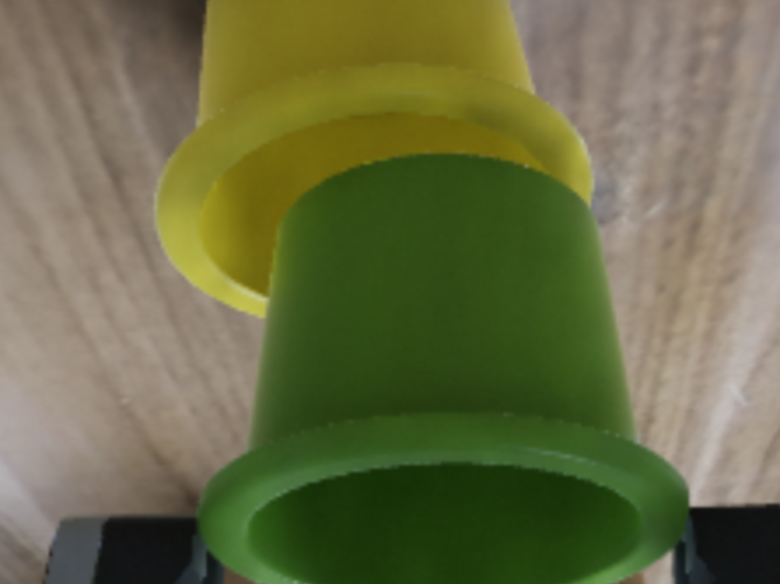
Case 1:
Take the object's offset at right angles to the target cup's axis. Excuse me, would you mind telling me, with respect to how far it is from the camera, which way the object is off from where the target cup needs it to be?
Too near the camera
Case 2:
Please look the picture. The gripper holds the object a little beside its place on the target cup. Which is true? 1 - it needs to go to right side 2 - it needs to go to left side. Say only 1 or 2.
2
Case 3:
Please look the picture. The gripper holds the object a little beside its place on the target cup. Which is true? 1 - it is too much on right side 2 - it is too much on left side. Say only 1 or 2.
1
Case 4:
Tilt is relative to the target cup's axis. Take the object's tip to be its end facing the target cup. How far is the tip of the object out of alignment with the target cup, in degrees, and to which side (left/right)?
5 degrees, right
